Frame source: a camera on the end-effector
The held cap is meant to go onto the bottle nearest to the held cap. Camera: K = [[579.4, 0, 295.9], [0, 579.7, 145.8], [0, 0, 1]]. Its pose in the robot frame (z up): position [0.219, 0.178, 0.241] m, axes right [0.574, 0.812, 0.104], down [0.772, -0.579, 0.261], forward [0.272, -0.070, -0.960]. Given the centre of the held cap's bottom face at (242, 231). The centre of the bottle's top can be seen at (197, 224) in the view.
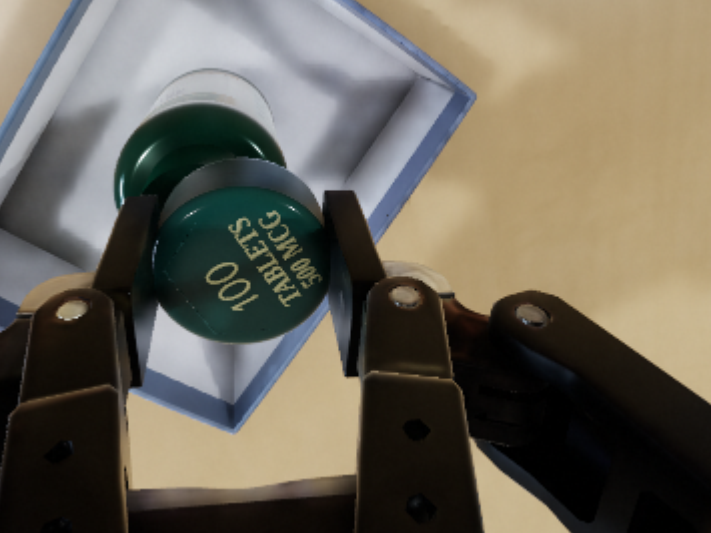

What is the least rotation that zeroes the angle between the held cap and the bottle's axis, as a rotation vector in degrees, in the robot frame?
[-5, -5, 0]

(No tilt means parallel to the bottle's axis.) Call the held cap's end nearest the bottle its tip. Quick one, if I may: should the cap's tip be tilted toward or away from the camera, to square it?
Away

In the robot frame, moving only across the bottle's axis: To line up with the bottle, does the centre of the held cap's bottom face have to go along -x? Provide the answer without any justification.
yes

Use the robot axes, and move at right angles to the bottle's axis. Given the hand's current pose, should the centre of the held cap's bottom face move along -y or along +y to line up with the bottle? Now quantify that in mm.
9 mm -y

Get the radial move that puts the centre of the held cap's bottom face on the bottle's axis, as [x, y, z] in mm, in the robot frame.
[-6.7, -8.8, 0.0]

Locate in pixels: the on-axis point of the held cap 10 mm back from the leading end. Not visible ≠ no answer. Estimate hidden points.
(242, 254)

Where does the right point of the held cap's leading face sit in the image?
(323, 235)

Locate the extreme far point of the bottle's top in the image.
(194, 281)

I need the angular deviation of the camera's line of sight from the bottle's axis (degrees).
23

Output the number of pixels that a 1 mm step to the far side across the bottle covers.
3.8

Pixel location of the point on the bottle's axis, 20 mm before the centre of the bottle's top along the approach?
(191, 261)

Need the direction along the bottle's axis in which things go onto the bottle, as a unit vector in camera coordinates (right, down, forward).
[-0.10, -0.26, 0.96]

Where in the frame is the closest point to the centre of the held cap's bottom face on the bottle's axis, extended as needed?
(196, 232)

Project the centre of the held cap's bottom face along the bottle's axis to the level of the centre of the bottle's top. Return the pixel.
(242, 224)
